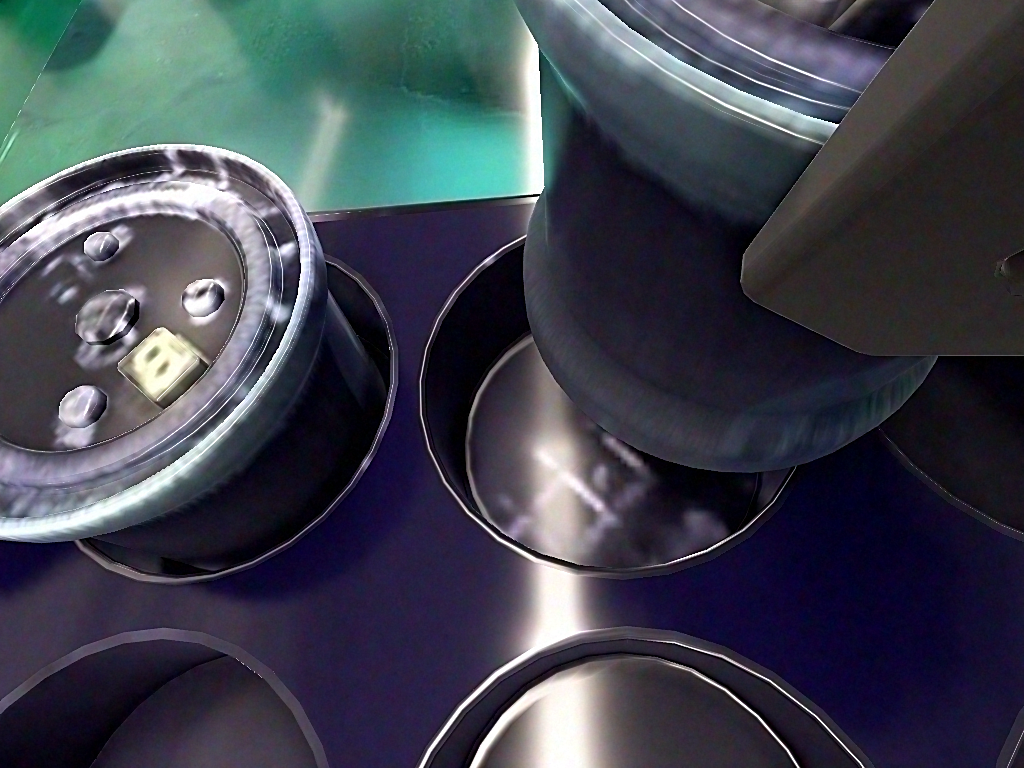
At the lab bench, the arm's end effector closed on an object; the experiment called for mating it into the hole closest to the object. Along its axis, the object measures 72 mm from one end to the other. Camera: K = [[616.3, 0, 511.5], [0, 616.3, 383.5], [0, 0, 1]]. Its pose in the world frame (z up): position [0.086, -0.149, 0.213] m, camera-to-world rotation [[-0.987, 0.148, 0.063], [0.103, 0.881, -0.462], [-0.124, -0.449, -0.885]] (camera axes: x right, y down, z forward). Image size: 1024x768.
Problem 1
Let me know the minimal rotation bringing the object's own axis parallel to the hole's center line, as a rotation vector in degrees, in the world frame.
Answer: [5, 3, 0]
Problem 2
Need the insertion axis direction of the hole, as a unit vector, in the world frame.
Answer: [0.00, 0.00, -1.00]
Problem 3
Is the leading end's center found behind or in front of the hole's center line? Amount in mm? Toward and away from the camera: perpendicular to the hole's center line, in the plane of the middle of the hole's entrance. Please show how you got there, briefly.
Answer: Leading end at (714, 289), hole at (606, 372)
Gap along the axis ≈ 7.5 mm
Pushed straight in, it lands at (708, 311)
Its miss has a component of 74.8 px away from the viewer
Scale that way ≈ 4.43 px/mm
Offset = 74.8 / 4.43 = 16.9 mm
=> behind, 16.9 mm
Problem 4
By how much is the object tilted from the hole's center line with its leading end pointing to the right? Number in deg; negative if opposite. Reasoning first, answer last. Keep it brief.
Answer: Leading end at (714, 289)
50 mm back along its center line: (827, 57)
If it were straight, that would be at (787, 33)
The difference has a component of 42.2 px to the right
At about 9.46 px/mm, that's 42.2 / 9.46 = 4.5 mm
Its tail end leans asin(4.5 / 50) = 5° that way, so its leading end points to the left
=> -5
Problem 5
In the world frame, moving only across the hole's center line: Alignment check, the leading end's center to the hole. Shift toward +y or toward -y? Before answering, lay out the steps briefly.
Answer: Move to the right ≈ -17.1 mm, along [-0.94, 0.34, 0.00]
Move away from the viewer ≈ -16.9 mm, along [-0.34, -0.94, 0.00]
y: -17.1 × 0.34 + -16.9 × -0.94 = 10.1 mm
=> +y
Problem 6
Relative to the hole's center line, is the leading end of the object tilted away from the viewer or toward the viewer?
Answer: away
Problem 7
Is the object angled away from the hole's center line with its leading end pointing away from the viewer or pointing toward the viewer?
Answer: away
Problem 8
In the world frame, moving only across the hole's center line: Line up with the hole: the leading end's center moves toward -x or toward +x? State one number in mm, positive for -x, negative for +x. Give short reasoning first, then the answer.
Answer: Move to the right ≈ -17.1 mm, along [-0.94, 0.34, 0.00]
Move away from the viewer ≈ -16.9 mm, along [-0.34, -0.94, 0.00]
x: -17.1 × -0.94 + -16.9 × -0.34 = 21.8 mm
=> -21.8
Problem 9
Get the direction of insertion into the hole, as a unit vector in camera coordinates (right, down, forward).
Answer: [0.12, 0.45, 0.88]
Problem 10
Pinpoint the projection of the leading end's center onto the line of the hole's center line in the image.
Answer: (607, 352)
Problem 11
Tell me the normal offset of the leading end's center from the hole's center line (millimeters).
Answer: 24.0 mm
